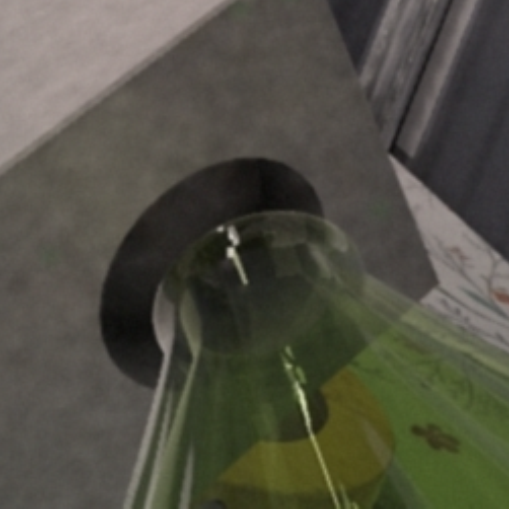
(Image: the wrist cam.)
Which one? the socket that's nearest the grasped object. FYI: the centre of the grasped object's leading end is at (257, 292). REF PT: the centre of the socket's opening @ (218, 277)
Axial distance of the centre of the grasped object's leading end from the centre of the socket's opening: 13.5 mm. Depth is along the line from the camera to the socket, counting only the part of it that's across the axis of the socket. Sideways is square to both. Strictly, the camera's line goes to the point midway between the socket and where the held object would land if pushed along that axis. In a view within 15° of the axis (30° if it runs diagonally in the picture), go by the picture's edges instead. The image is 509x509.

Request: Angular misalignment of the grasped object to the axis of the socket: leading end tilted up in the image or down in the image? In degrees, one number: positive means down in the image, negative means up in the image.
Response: -18
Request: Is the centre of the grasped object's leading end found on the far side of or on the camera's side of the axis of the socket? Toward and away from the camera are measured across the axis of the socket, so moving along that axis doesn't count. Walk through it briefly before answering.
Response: Leading end at (257, 292), socket at (218, 277)
Gap along the axis ≈ 13.5 mm
Pushed straight in, it lands at (207, 245)
Its miss has a component of 30.2 px towards the camera
Scale that way ≈ 4.66 px/mm
Offset = 30.2 / 4.66 = 6.5 mm
So: camera's side
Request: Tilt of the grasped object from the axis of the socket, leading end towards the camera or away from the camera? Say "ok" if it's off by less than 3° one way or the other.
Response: away
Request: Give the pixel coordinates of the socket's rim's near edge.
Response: (146, 209)
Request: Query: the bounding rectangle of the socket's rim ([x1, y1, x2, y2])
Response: [100, 158, 325, 391]
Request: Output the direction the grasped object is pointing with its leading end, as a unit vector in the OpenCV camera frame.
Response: [-0.23, -0.50, 0.83]
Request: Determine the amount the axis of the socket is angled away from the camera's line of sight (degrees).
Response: 46
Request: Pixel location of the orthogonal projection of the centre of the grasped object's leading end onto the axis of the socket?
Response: (268, 325)
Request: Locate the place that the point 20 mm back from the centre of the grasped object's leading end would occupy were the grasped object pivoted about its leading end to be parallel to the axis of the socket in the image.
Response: (345, 374)
